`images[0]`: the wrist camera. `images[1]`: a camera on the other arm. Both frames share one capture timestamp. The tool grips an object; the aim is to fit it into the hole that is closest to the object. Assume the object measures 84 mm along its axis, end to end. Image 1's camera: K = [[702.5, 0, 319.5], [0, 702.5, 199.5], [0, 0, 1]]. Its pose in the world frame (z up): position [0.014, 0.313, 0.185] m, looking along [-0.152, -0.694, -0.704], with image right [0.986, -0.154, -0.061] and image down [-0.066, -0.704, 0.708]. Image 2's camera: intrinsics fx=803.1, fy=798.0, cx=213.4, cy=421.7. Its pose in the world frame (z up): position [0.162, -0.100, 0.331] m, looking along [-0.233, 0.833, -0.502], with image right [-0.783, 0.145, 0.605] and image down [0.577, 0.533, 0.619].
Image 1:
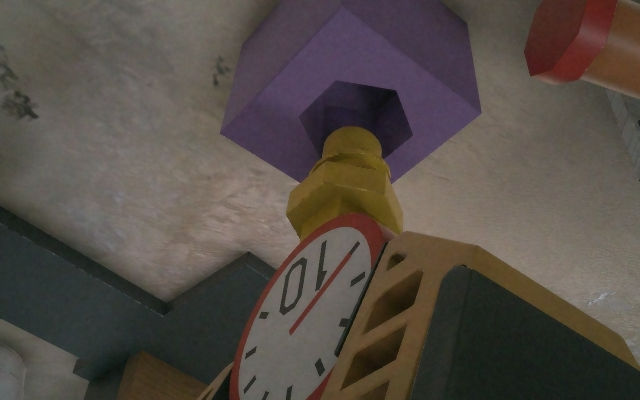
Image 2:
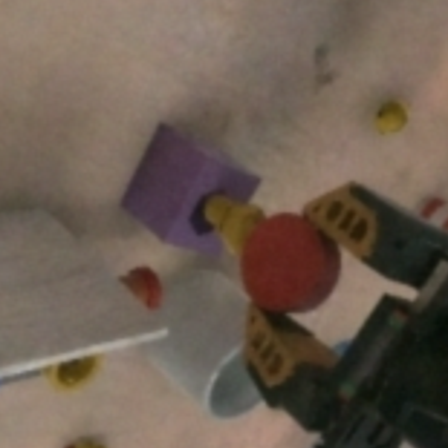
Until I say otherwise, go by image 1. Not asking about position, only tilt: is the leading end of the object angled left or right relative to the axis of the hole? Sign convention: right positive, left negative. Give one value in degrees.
2
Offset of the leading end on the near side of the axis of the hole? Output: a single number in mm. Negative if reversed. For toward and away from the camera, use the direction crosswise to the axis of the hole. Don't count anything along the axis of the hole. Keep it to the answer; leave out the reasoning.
-5.0
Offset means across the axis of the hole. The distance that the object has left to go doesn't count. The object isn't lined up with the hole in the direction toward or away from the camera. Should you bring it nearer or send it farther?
Nearer
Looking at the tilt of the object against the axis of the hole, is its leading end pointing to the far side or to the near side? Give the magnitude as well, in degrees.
Far side, 1 degree
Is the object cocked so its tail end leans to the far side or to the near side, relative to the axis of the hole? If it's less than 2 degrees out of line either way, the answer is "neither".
neither
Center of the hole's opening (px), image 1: [356, 125]
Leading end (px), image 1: [353, 145]
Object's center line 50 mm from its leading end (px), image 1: [336, 297]
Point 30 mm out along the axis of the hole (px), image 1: [352, 209]
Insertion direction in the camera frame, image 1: [0.06, -0.71, 0.70]
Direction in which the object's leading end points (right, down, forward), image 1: [0.10, -0.69, 0.72]
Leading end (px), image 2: [213, 206]
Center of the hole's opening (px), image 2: [210, 212]
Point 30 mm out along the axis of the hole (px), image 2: [245, 240]
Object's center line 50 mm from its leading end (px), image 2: [277, 254]
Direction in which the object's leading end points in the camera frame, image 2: [-0.64, -0.61, 0.47]
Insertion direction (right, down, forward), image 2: [-0.60, -0.62, 0.50]
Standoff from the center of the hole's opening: 2.0 mm
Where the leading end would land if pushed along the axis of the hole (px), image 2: [211, 204]
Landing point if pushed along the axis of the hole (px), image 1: [353, 140]
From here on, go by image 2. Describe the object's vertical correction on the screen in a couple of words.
Move it down
